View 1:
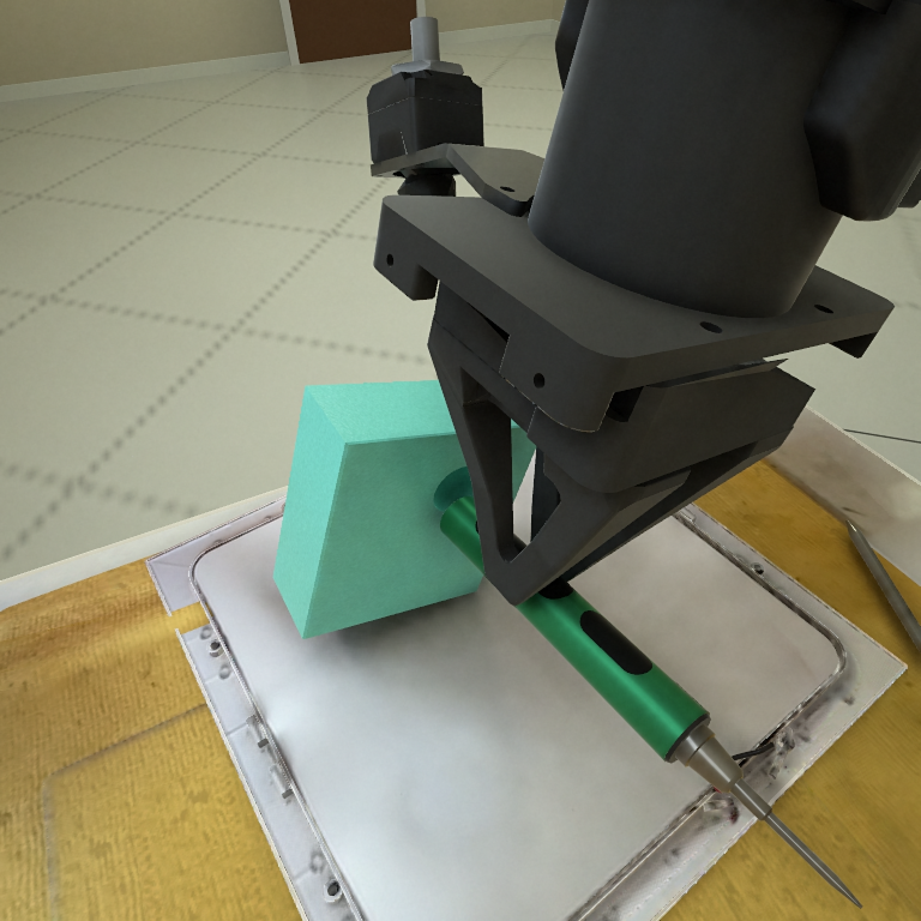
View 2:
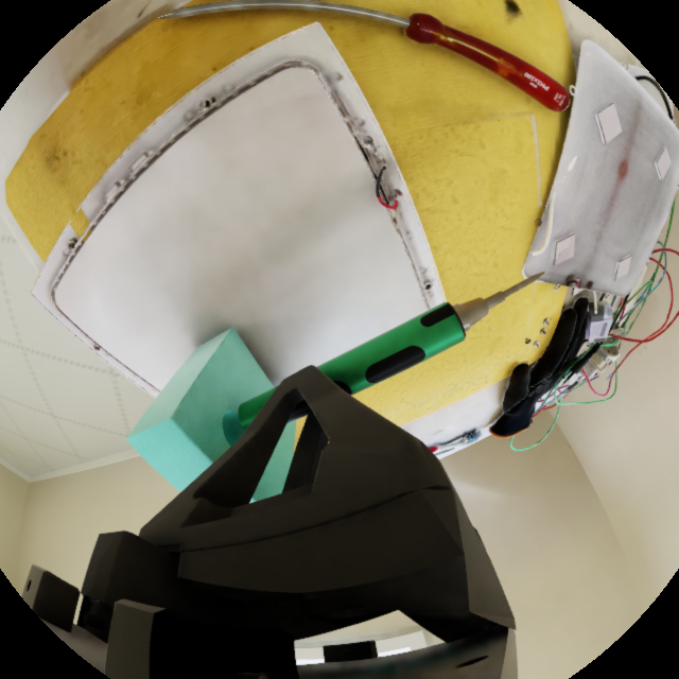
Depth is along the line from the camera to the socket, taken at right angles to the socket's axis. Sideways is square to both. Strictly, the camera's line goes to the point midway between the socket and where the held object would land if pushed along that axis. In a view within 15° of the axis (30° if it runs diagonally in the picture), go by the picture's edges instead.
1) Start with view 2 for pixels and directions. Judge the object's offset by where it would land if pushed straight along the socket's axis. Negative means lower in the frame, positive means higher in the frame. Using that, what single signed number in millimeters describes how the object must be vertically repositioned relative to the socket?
-3.1 mm
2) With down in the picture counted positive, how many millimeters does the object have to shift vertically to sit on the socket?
3.1 mm
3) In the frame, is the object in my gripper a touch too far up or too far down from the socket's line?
up
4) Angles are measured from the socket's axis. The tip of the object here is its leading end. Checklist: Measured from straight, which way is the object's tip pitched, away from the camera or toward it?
The tip is pitched 6° away from the camera.
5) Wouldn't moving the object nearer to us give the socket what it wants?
Yes
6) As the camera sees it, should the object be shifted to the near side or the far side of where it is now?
the near side
